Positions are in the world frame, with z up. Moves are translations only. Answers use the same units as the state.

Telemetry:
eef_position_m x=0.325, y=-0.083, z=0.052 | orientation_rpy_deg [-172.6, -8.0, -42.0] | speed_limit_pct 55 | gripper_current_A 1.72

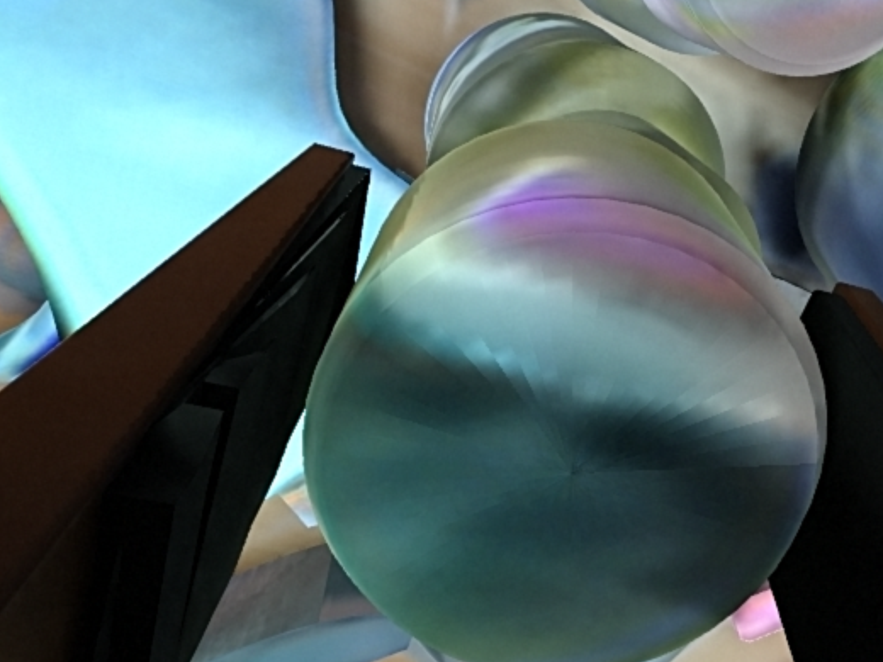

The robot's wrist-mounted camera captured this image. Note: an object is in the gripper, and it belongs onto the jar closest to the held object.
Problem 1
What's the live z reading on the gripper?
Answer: 0.052 m

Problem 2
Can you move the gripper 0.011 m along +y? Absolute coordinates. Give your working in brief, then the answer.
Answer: Now at x=0.325, y=-0.083, z=0.052
Move by x=0.000, y=0.011, z=0.000
x: 0.325 + 0.000 = 0.325
y: -0.083 + 0.011 = -0.072
z: 0.052 + 0.000 = 0.052
Answer: x=0.325, y=-0.072, z=0.052

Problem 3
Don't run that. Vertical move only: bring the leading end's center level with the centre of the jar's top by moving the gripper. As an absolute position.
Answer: x=0.325, y=-0.083, z=0.045
